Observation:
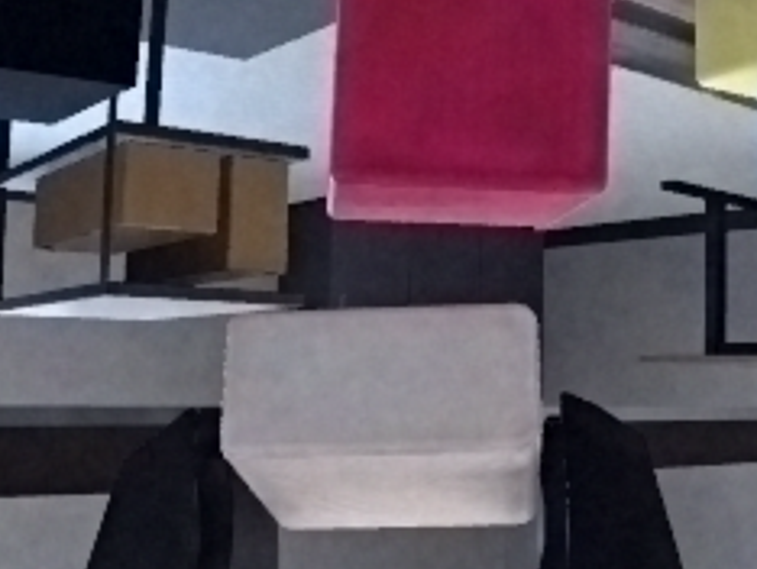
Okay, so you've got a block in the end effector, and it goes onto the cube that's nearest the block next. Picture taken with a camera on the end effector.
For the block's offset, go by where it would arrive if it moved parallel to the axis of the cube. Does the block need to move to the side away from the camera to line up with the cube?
Yes
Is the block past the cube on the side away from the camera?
No
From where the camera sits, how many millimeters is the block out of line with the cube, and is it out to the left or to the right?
6.6 mm, to the left
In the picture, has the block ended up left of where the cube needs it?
Yes
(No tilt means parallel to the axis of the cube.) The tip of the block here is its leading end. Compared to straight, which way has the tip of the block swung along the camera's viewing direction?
Away from the camera
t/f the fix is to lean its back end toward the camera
false
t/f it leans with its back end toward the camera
true
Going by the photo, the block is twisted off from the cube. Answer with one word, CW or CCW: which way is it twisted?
CCW
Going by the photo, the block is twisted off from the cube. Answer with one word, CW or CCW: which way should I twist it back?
CW
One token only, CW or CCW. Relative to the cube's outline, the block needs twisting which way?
CW
